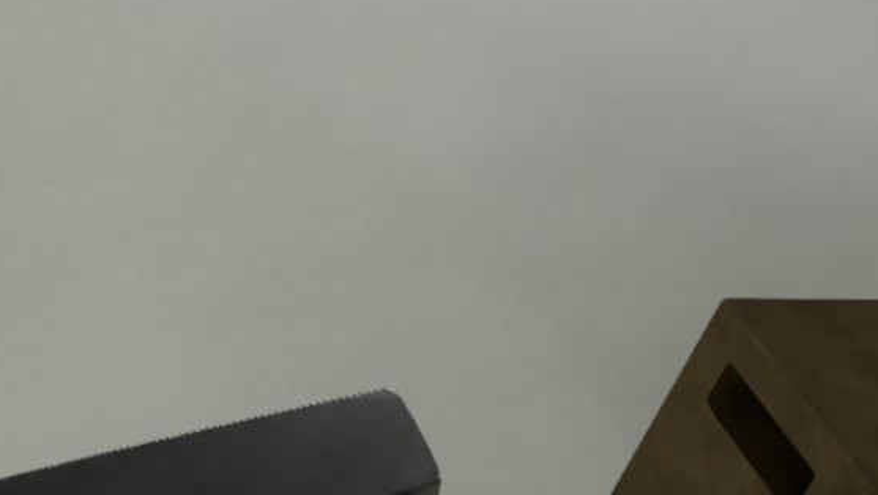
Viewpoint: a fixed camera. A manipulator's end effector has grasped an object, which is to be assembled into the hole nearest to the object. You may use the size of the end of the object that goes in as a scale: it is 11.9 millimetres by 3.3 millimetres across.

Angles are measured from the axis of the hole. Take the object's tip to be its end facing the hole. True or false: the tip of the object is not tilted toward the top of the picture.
False
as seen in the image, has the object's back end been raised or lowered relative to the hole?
it's been lowered.
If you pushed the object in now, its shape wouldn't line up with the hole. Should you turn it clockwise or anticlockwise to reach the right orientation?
Turn it anticlockwise.
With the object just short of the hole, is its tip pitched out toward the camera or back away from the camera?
Out toward the camera
